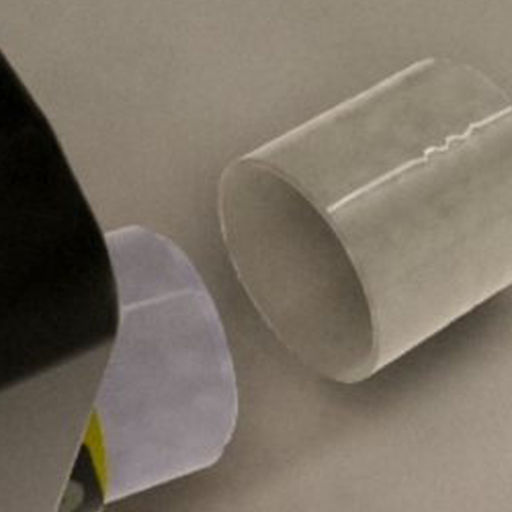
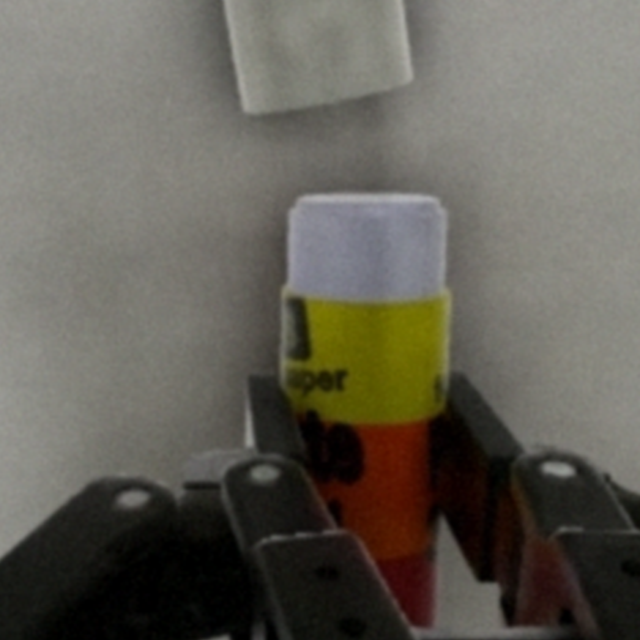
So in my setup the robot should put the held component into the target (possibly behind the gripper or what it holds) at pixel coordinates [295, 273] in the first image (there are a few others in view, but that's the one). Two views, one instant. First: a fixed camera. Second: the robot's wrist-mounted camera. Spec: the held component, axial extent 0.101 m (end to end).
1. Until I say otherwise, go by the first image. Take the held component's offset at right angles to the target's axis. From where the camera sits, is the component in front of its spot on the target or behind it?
in front
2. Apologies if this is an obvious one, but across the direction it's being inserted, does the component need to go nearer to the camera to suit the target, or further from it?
further
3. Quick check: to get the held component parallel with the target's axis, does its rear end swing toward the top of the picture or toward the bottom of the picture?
Down
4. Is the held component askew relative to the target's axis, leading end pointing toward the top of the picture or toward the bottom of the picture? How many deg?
Down, 12 degrees
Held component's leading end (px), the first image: (186, 341)
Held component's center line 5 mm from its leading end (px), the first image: (143, 354)
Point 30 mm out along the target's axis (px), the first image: (78, 402)
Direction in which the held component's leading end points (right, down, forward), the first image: [0.83, -0.30, 0.47]
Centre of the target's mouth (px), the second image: (326, 95)
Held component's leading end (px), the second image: (366, 197)
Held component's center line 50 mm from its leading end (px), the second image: (360, 471)
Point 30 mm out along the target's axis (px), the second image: (352, 260)
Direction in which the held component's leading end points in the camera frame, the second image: [-0.01, -0.98, -0.18]
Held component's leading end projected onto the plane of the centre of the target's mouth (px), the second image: (351, 92)
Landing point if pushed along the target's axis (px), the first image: (316, 263)
